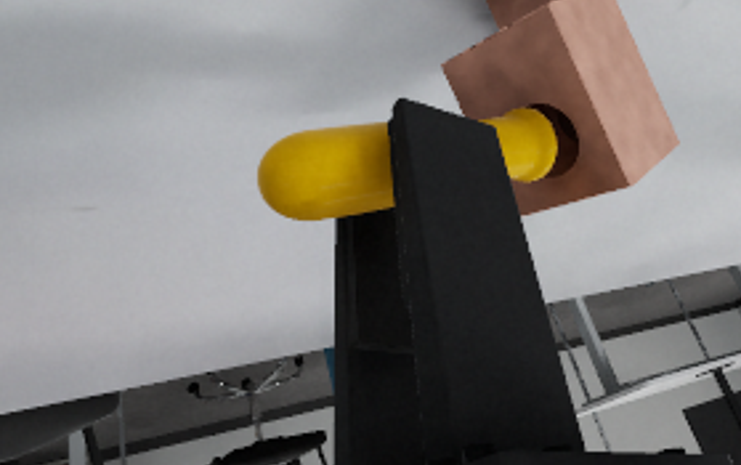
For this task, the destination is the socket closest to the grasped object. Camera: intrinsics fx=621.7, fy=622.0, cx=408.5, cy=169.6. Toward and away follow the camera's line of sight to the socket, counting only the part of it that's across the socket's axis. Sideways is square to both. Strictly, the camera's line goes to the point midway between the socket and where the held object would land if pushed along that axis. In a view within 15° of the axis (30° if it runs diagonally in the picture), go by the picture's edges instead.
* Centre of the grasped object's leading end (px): x=529, y=144
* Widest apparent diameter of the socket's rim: 78 px
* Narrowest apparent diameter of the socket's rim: 65 px
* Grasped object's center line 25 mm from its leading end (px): x=461, y=153
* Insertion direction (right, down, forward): [0.64, -0.33, 0.70]
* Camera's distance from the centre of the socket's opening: 16.7 cm
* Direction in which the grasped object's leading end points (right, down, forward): [0.76, -0.12, 0.64]
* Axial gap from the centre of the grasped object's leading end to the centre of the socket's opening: 3.3 mm
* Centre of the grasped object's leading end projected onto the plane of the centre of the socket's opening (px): x=535, y=140
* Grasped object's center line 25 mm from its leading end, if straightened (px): x=475, y=176

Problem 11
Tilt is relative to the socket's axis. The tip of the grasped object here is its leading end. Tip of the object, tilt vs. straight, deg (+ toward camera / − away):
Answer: 2°

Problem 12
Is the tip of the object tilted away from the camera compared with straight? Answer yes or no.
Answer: no

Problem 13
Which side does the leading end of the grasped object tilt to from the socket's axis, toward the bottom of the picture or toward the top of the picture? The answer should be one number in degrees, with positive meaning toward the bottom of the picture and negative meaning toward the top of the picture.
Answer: 14

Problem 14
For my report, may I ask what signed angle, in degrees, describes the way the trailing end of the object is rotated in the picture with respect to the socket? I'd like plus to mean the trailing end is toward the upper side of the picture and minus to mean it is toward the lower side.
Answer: +14°

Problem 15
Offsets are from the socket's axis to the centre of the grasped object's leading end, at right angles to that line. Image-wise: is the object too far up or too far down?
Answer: Too far up

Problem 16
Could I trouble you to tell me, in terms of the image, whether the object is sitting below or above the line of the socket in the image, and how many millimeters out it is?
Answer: Above, 1.2 mm
